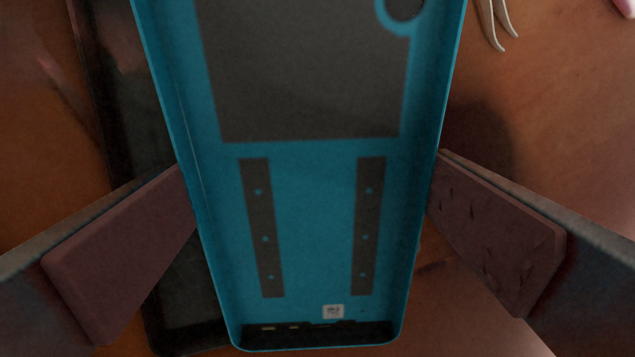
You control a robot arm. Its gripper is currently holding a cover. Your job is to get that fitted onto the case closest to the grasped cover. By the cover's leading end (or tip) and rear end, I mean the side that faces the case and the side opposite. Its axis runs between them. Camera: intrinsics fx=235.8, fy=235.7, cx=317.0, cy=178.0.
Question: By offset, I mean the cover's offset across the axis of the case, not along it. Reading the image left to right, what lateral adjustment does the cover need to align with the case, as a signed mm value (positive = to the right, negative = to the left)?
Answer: -32 mm
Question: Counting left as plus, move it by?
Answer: 32 mm
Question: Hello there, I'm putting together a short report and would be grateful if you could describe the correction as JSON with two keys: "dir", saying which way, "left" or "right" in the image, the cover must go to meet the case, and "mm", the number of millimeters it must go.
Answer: {"dir": "left", "mm": 32}
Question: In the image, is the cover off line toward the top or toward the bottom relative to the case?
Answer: Toward the top
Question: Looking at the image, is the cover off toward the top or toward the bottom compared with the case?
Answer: It's off toward the top of the image.
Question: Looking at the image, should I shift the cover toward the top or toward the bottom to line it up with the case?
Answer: Shift it toward the bottom of the image.
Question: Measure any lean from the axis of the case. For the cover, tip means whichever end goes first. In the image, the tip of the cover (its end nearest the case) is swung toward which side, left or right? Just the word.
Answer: right
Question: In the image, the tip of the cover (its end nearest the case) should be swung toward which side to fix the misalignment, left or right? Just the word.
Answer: left
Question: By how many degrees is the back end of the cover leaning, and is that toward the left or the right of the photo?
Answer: 12.9°, toward the left.
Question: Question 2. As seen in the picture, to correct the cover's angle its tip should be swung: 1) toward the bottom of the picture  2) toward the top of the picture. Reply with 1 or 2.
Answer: 1
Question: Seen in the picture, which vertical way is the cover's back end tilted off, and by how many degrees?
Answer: Down, 13.8°
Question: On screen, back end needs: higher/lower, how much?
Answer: Higher, 13.8°
